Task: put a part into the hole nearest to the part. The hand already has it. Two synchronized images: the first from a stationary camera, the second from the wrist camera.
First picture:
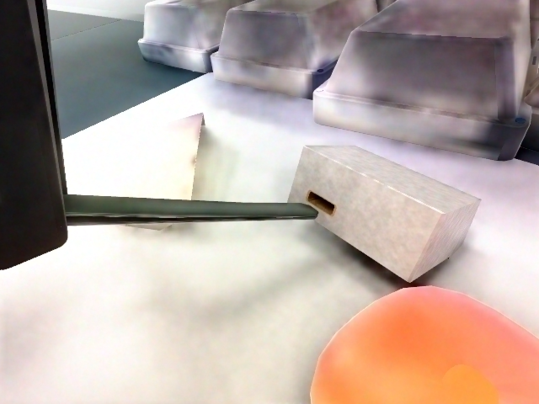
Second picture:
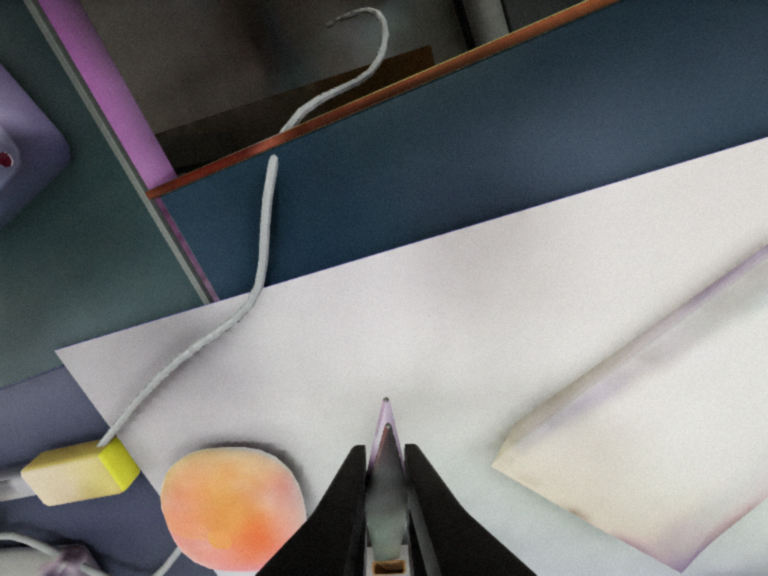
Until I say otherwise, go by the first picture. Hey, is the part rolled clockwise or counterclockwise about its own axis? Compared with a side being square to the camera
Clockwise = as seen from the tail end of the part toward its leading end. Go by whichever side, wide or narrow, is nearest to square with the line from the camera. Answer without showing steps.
Clockwise
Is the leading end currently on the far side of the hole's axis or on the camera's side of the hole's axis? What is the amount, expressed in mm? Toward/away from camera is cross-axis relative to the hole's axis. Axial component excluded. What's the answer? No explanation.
Far side, 1.5 mm
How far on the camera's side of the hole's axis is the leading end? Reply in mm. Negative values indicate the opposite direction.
-1.5
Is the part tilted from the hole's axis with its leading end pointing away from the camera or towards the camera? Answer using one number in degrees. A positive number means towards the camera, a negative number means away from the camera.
12
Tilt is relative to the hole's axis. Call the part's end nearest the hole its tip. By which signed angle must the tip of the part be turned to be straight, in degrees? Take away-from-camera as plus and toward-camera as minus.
+12°
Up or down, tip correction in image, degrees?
Up 10°
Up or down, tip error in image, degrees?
Down 10°
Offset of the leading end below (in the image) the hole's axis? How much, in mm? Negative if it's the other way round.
2.3
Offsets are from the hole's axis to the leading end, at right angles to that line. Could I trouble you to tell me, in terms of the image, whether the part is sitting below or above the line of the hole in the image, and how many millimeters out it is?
Below, 2.3 mm
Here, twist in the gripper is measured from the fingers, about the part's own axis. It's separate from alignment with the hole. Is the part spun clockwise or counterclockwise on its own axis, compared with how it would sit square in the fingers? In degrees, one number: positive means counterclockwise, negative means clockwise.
2
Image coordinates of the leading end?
(313, 211)
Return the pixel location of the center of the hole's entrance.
(320, 202)
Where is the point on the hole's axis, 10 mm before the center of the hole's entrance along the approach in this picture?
(302, 206)
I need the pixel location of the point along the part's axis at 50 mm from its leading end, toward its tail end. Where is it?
(169, 209)
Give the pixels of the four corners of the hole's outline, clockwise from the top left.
(310, 190), (335, 205), (331, 215), (307, 200)
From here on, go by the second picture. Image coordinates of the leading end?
(386, 557)
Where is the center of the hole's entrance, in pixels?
(388, 567)
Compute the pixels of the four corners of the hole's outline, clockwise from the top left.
(374, 562), (403, 560), (403, 573), (374, 574)
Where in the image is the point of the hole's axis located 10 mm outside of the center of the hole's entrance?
(382, 562)
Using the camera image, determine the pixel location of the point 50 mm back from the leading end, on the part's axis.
(386, 527)
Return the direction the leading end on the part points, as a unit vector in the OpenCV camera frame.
[0.00, 0.66, 0.75]
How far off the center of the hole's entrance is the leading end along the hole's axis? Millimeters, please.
3.0 mm
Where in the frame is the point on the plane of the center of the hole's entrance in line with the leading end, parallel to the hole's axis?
(388, 559)
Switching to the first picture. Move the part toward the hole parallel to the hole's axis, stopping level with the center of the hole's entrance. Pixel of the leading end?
(318, 209)
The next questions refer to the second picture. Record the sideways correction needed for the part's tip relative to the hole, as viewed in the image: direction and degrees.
Right, 15°
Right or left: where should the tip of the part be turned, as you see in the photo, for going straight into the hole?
right
